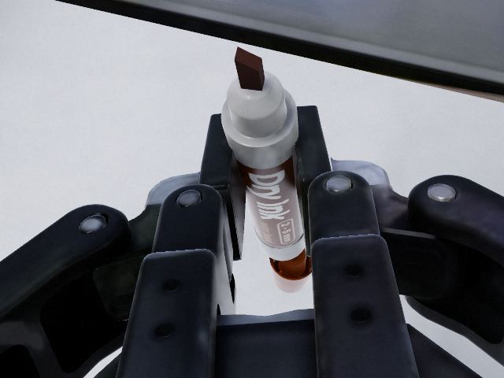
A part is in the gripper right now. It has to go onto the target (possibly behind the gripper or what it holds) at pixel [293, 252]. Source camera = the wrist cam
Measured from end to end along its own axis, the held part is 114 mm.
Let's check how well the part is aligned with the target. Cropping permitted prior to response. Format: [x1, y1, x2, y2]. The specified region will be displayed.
[230, 190, 330, 290]
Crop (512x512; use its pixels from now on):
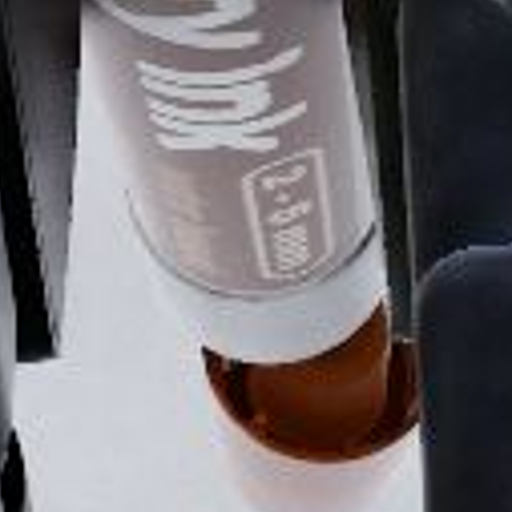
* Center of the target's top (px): [327, 318]
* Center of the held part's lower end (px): [270, 245]
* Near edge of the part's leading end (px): [256, 365]
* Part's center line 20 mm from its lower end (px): [253, 154]
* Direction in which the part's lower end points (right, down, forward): [0.11, 0.38, 0.92]
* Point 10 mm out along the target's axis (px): [335, 269]
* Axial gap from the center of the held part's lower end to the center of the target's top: 1.6 mm
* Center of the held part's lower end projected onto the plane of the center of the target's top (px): [269, 253]
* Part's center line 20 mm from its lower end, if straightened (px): [280, 134]
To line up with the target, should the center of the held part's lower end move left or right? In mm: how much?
4.7 mm right
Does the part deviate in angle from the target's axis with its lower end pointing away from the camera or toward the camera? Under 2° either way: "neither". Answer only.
Away
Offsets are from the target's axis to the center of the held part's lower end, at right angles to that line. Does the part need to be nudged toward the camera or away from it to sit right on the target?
Toward it
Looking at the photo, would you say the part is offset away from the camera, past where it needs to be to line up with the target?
Yes
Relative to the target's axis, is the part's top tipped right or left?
Left
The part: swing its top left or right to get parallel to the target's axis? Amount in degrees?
5° right
